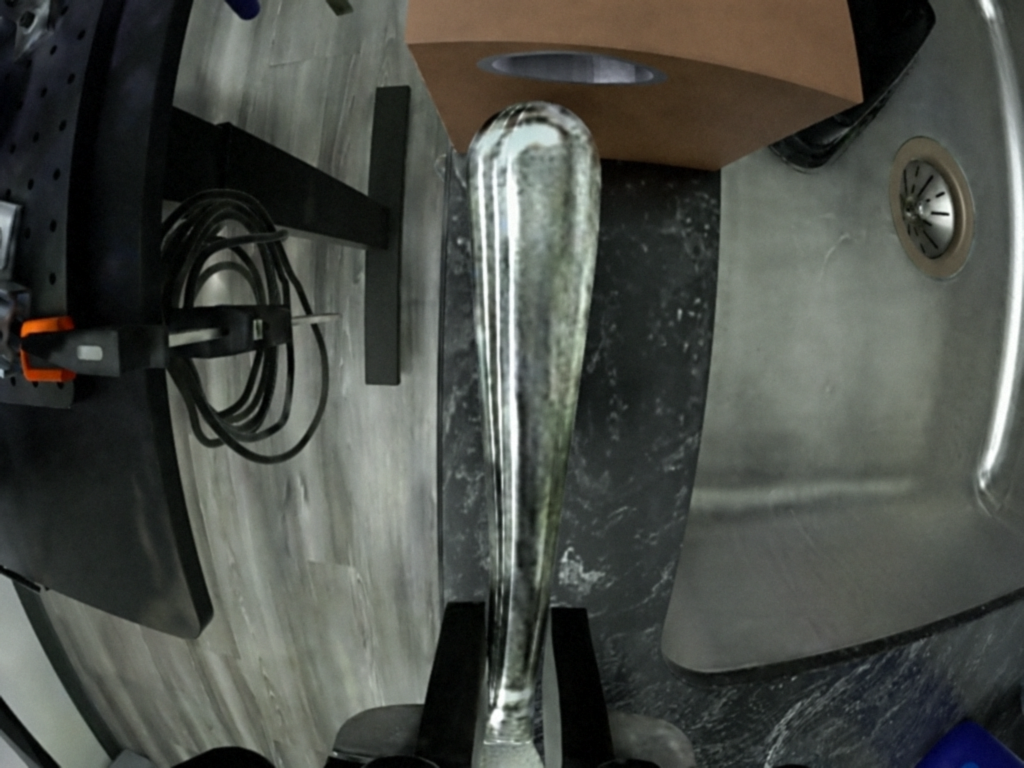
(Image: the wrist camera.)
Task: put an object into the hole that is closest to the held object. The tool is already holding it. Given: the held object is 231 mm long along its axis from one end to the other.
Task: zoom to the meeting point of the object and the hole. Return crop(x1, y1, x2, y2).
crop(290, 0, 870, 580)
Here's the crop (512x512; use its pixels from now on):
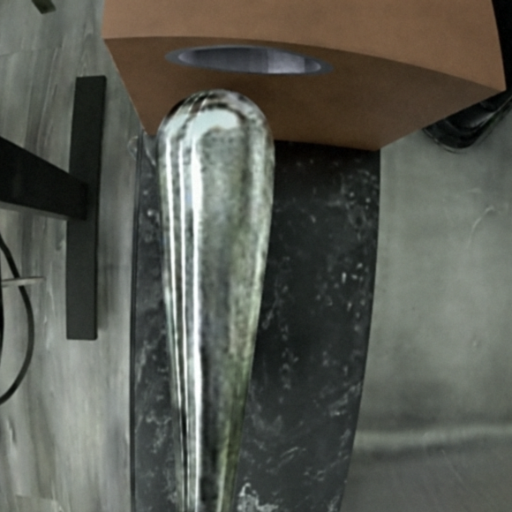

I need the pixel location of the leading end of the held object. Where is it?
x=218, y=91

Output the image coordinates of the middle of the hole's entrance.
x=250, y=60

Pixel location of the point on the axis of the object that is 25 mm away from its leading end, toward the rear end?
x=214, y=214

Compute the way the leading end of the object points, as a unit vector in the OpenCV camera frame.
[0.04, -0.99, -0.12]

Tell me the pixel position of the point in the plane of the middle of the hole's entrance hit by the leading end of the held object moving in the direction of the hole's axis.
x=219, y=61

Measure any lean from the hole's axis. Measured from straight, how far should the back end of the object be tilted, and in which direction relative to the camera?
5.5°, away from the camera

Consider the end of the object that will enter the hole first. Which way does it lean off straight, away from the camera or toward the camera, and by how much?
Away from the camera, 5.5°

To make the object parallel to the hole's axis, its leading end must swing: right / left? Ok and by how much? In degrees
0.3 degrees left

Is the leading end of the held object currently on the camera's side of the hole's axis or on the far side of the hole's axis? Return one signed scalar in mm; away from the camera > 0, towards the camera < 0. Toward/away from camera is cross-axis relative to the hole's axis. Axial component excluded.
1

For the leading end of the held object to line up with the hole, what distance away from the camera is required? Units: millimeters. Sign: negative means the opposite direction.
-1
